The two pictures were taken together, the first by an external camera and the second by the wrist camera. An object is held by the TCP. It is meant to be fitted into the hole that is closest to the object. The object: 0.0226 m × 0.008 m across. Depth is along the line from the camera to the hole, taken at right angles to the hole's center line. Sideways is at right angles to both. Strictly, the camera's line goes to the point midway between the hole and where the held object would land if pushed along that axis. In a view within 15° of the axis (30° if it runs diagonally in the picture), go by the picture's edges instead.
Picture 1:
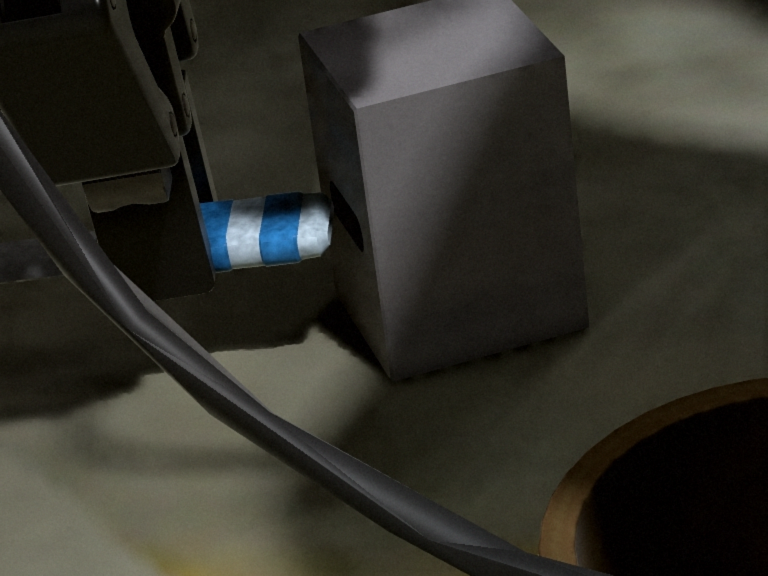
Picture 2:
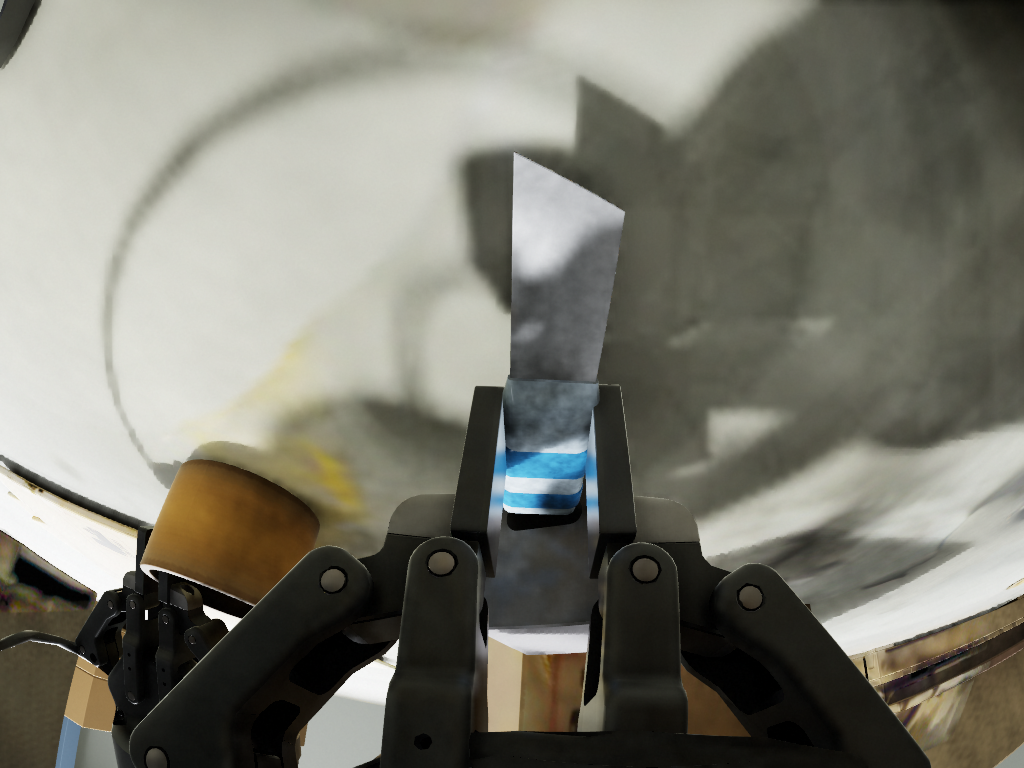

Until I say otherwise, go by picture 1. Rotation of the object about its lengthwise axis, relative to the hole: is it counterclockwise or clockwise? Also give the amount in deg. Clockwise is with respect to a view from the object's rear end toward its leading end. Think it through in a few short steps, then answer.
Across its leading end, its midline runs from (328, 211) to (333, 233)
Matched to the hole, that would run from (328, 211) to (333, 233)
So it's rolled about 0°
Answer: 0 deg
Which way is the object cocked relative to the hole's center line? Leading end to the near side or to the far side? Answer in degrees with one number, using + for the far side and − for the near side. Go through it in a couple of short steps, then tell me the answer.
If it were straight, the object would be seen about 79° from end-on
It's seen about 98° from end-on
Its rear end leans 98 - 79 = 19° to the far side, so its leading end points to the near side
Answer: -19
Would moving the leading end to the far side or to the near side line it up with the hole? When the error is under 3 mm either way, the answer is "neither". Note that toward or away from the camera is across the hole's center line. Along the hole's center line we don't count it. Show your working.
Picture 1: leading end at (330, 222), hole at (346, 216)
Picture 2: leading end at (538, 508), hole at (543, 514)
Let g be the gap along the axis, d the offset away from picture 1's camera, and s the offset downward in picture 1
s ≈ 0.5 mm
In picture 1 it looks 3.6 mm out along the axis: 0.98 g + 0.2 d = 3.6
In picture 2 it looks -0.2 mm across the axis (right is positive): 1.0 d + 0.02 s = -0.2
Solving: g = 3.7 mm, d = -0.2 mm
Answer: neither
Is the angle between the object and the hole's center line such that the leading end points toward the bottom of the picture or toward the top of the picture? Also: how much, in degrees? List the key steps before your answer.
Leading end at (330, 222)
50 mm back along its center line: (106, 250)
If it were straight, that would be at (107, 281)
The difference has a component of 30.6 px toward the top of the picture
At about 4.65 px/mm, that's 30.6 / 4.65 = 6.6 mm
Its rear end leans asin(6.6 / 50) = 8° that way, so its leading end points toward the bottom of the picture
Answer: 8 deg down
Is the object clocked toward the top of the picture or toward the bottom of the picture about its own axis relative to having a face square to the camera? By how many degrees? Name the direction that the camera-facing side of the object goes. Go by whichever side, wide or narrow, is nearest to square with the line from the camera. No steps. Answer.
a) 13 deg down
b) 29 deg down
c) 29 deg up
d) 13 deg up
b
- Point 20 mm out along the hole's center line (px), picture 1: (258, 239)
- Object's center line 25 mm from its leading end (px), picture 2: (544, 458)
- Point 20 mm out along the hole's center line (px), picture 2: (521, 482)
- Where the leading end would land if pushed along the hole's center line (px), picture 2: (542, 513)
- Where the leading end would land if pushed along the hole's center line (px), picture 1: (347, 218)
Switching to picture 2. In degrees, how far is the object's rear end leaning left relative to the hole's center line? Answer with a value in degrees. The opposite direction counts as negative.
-19
